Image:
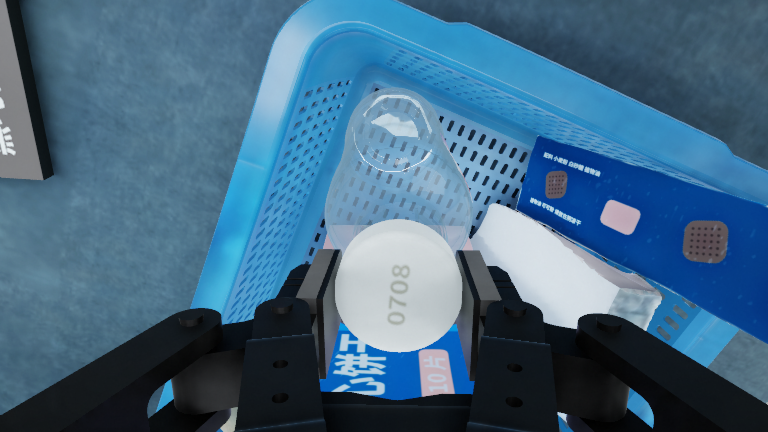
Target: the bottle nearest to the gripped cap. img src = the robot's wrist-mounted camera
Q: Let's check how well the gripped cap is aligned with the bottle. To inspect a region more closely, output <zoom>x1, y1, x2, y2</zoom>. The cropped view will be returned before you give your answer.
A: <zoom>290, 170, 480, 360</zoom>
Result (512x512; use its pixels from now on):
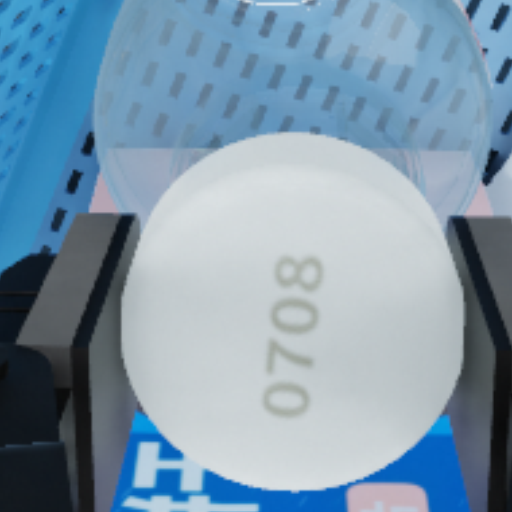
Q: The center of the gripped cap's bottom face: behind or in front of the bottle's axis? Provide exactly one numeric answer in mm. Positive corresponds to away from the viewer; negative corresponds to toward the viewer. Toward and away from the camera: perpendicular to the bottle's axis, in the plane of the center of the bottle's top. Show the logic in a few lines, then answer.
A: Leading end at (292, 281), bottle at (297, 235)
Gap along the axis ≈ 16.1 mm
Pushed straight on, it lands at (290, 216)
Its miss has a component of 19.2 px toward the viewer
Scale that way ≈ 7.08 px/mm
Offset = 19.2 / 7.08 = 2.7 mm
Final answer: -2.7
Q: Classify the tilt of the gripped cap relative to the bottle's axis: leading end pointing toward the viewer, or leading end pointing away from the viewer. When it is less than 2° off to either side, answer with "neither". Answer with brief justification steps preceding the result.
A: If it were straight, the gripped cap would be seen about 30° from end-on
It's seen about 20° from end-on
Its tail end leans 30 - 20 = 10° toward the viewer, so its leading end points away from the viewer
Final answer: away
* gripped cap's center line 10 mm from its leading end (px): (292, 314)
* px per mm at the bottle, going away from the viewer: 7.0
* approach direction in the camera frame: [0.01, -0.40, 0.92]
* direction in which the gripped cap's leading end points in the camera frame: [0.03, -0.24, 0.97]
